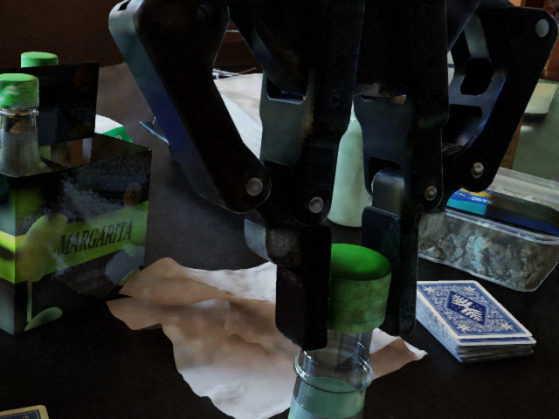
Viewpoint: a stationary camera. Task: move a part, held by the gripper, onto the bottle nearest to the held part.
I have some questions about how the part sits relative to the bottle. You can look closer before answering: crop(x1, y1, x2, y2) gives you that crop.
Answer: crop(290, 220, 430, 360)
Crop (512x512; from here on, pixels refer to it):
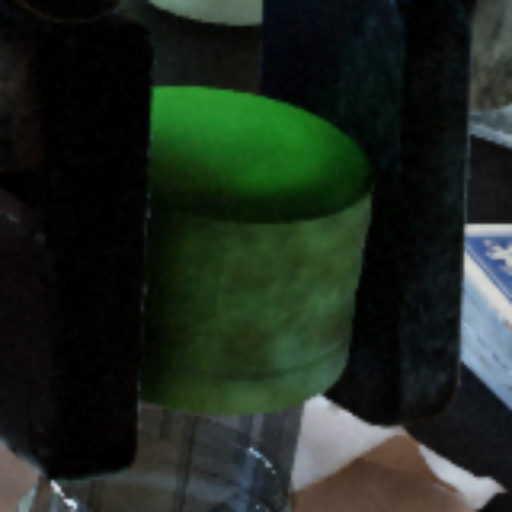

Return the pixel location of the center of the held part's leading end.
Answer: [194, 336]

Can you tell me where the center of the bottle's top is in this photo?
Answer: [188, 359]

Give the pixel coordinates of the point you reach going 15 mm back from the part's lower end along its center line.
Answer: [218, 177]

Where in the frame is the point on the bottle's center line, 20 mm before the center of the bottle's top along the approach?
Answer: [223, 147]

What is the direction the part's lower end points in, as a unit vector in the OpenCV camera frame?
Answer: [-0.10, 0.93, 0.36]

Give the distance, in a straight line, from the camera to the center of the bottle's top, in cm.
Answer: 23.3 cm

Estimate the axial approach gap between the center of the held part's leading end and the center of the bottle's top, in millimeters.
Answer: 2 mm

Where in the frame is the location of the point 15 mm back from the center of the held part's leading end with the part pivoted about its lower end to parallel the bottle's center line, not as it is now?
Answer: [220, 177]

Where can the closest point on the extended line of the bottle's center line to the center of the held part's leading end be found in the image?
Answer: [192, 336]

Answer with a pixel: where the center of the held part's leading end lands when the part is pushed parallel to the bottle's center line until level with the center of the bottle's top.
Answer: [190, 359]

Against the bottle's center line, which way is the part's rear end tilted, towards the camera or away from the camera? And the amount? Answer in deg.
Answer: Towards, 1 degree

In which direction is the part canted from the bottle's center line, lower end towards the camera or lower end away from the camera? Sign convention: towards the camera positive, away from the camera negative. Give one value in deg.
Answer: -1

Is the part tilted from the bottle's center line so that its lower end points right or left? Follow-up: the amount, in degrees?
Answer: Right, 1 degree
